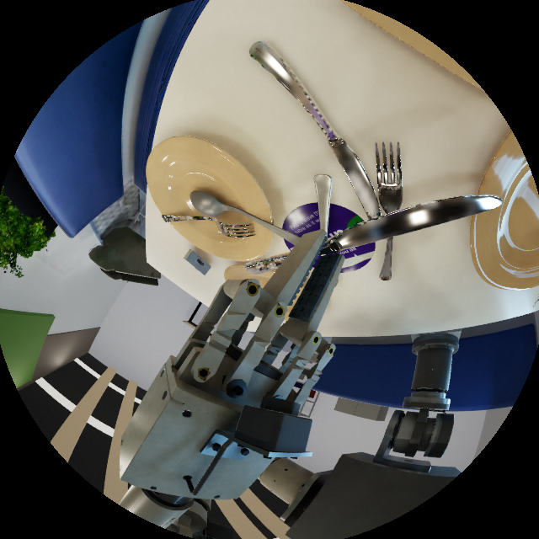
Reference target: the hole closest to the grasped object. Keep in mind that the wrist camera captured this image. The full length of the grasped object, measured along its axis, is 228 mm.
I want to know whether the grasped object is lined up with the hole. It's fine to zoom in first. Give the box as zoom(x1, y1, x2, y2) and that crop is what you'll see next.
zoom(130, 190, 290, 350)
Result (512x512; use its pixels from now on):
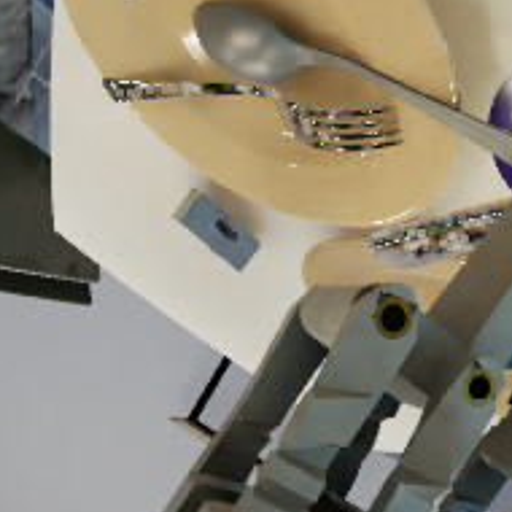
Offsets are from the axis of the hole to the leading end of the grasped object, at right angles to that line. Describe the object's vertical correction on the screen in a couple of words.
Move it down
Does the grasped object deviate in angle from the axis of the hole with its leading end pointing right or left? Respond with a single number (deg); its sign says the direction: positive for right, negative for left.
-6
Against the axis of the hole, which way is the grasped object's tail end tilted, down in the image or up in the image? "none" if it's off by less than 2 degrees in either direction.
up
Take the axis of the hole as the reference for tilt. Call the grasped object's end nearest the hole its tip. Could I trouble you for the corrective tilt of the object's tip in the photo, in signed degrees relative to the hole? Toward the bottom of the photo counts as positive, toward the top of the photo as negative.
-16°
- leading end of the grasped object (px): [380, 255]
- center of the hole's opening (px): [227, 231]
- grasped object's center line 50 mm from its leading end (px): [473, 227]
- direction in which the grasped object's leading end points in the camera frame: [-0.61, 0.16, 0.77]
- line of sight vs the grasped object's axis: 33 degrees
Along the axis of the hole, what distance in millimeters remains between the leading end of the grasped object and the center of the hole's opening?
Can't tell exactly when looking along the axis: about 202 to 246 mm. A look from the side would settle it.
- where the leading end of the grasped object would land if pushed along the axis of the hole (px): [225, 214]
